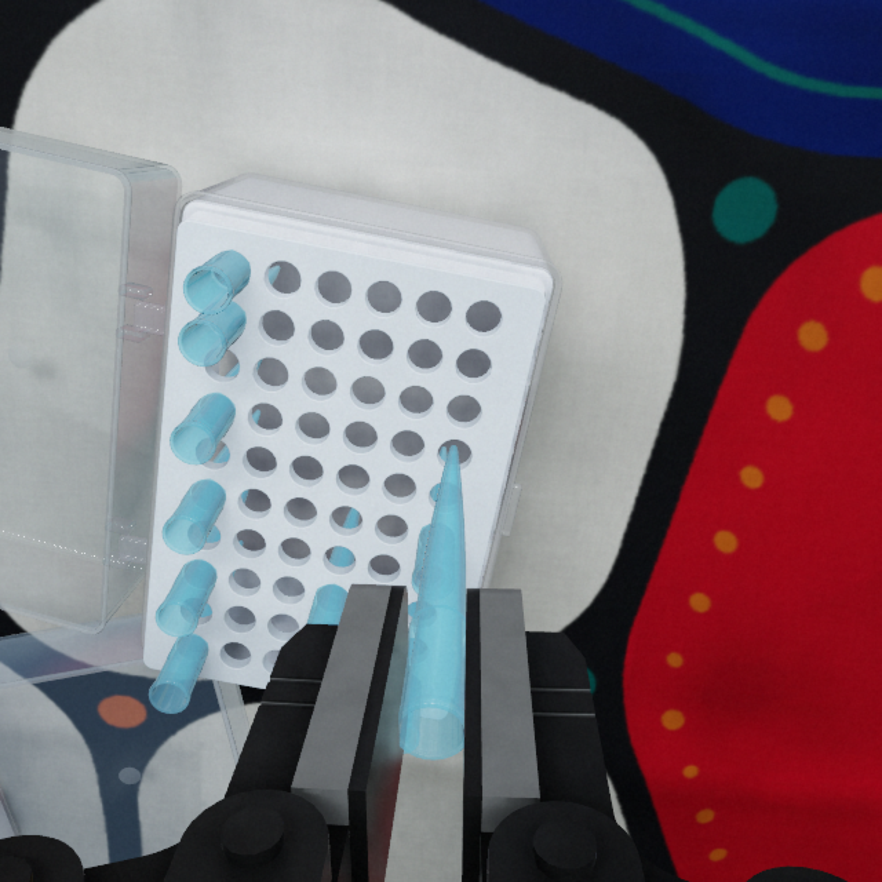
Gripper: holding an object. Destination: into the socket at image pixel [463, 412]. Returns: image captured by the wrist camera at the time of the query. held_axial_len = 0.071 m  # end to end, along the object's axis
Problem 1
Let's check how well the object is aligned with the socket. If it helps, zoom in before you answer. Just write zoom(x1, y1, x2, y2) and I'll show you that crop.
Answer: zoom(350, 310, 590, 550)
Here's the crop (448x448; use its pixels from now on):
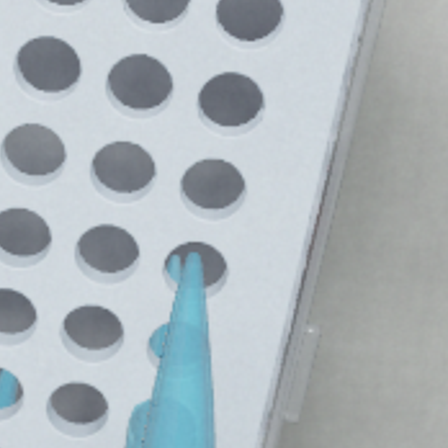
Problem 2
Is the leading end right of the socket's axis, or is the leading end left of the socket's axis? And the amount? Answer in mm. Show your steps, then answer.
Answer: Leading end at (193, 259), socket at (212, 190)
Gap along the axis ≈ 29.4 mm
Pushed straight in, it lands at (200, 160)
Its miss has a component of 14.1 px left
Scale that way ≈ 8.66 px/mm
Offset = 14.1 / 8.66 = 1.6 mm
Answer: Left, 1.6 mm
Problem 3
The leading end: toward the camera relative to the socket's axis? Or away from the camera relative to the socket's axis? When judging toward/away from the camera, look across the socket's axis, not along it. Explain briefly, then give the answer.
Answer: Leading end at (193, 259), socket at (212, 190)
Gap along the axis ≈ 29.4 mm
Pushed straight in, it lands at (200, 160)
Its miss has a component of 29.8 px toward the camera
Scale that way ≈ 8.14 px/mm
Offset = 29.8 / 8.14 = 3.7 mm
Answer: Toward
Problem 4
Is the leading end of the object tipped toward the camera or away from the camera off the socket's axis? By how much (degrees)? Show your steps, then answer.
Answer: If it were straight, the object would be seen about 23° from end-on
It's seen about 28° from end-on
Its rear end leans 28 - 23 = 5° away from the camera, so its leading end points toward the camera
Answer: Toward, 5°
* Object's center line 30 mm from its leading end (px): (180, 427)
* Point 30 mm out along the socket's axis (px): (208, 295)
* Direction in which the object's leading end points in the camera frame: [0.05, -0.47, 0.88]
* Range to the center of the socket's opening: 20.1 cm
